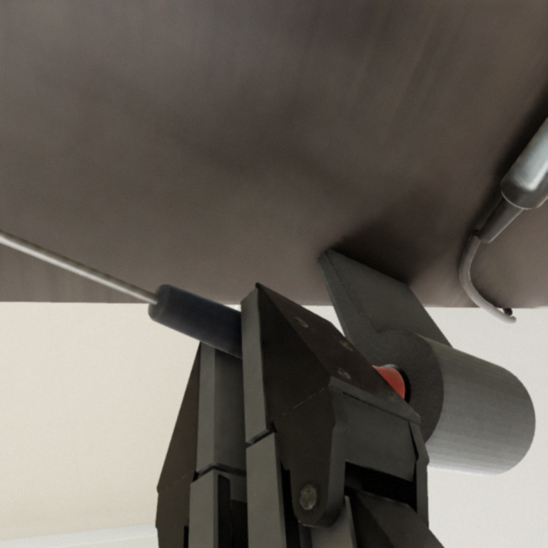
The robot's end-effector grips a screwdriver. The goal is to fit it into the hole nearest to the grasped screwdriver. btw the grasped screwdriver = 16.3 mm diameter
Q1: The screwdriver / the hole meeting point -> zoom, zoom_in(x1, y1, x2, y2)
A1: zoom_in(350, 340, 480, 470)
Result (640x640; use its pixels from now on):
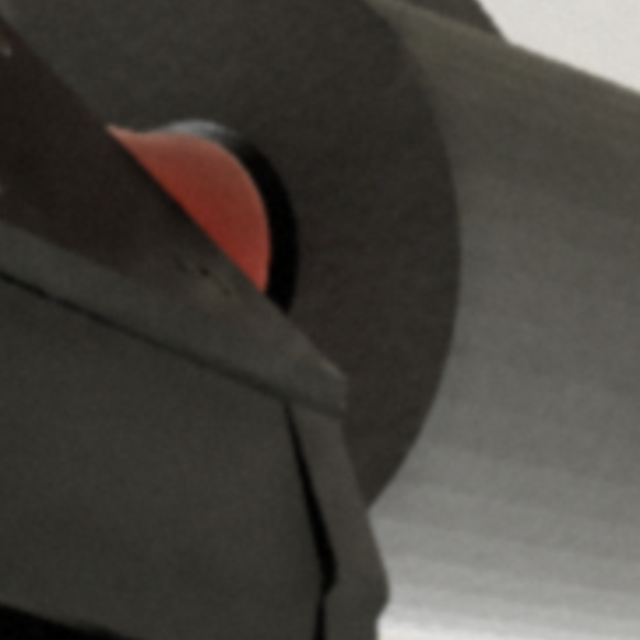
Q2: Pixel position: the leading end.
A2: (166, 264)
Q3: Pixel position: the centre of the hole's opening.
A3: (181, 260)
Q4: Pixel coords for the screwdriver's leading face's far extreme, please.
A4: (70, 239)
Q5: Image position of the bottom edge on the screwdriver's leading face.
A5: (131, 393)
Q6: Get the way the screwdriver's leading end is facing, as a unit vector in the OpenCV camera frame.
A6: [0.75, 0.39, 0.54]
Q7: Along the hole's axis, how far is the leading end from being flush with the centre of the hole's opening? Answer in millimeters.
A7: 7.8 mm
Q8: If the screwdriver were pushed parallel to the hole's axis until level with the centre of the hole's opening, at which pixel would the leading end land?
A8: (245, 284)
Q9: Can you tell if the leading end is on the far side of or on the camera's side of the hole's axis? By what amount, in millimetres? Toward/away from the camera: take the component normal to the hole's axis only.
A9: Camera's side, 5.5 mm
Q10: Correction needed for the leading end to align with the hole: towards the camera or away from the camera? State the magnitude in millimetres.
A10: Away, 5.5 mm
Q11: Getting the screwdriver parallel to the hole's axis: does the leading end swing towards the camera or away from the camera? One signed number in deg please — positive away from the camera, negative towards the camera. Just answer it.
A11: 0
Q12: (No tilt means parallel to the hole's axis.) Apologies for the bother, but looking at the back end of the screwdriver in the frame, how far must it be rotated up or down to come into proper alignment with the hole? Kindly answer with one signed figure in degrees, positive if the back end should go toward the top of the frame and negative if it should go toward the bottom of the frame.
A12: -5°
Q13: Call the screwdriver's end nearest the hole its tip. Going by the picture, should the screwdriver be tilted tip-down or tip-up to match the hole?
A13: tip-up
